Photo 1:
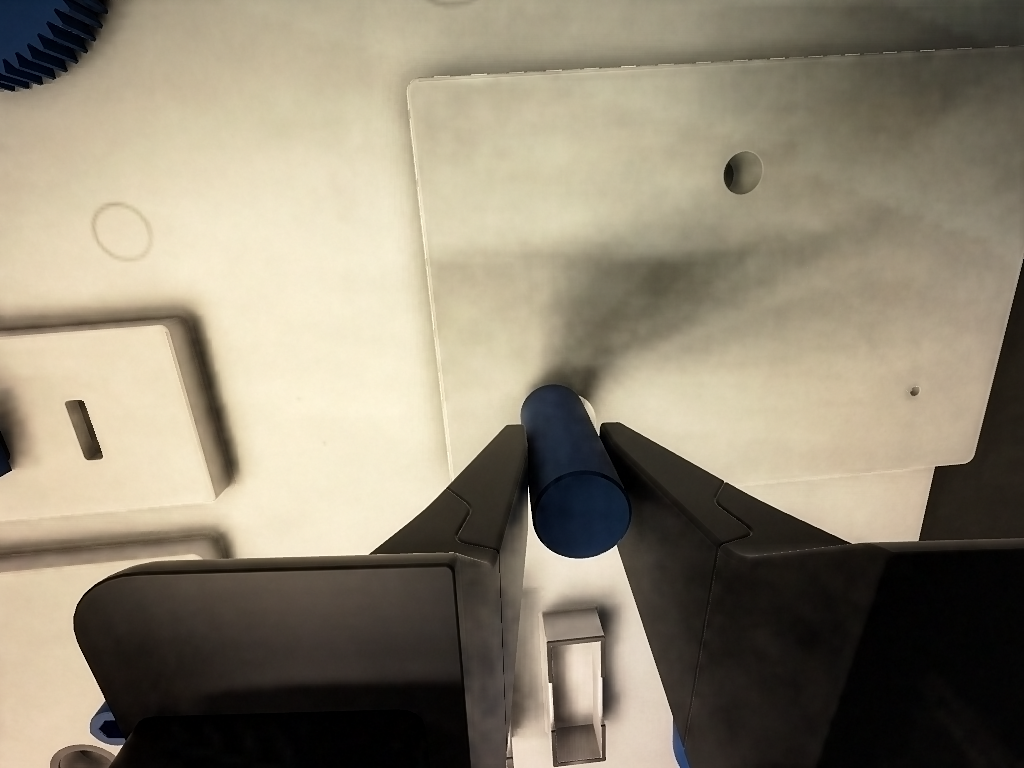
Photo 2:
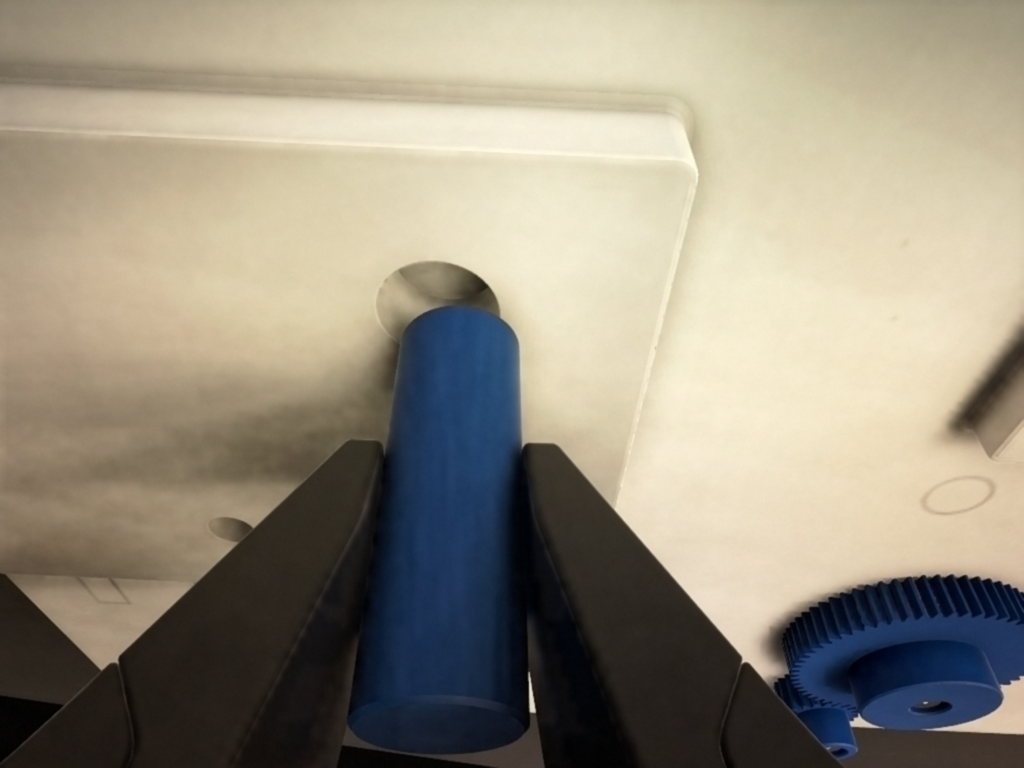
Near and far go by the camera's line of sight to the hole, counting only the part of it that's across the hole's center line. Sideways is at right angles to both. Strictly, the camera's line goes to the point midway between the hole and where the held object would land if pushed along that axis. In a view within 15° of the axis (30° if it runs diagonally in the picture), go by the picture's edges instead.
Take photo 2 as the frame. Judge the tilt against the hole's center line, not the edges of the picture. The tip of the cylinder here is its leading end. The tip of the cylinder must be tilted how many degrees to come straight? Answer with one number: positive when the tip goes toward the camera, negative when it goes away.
-2°

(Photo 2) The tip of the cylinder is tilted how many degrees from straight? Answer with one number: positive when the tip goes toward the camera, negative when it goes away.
+2°

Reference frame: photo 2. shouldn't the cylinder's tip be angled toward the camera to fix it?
no

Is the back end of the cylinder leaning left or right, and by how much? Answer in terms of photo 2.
Right, 3°

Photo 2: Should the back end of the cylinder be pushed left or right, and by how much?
Left, 3°

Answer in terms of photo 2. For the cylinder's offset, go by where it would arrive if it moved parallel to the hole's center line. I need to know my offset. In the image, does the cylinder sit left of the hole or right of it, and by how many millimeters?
Right of it, 3.8 mm

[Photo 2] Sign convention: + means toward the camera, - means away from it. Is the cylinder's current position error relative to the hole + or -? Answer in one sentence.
The error is -.

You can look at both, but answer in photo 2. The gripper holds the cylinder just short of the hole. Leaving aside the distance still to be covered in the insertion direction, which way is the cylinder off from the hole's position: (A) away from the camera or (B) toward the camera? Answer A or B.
A

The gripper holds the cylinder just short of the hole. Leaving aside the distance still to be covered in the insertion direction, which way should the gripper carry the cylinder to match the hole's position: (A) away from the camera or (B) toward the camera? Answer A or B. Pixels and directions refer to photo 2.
B
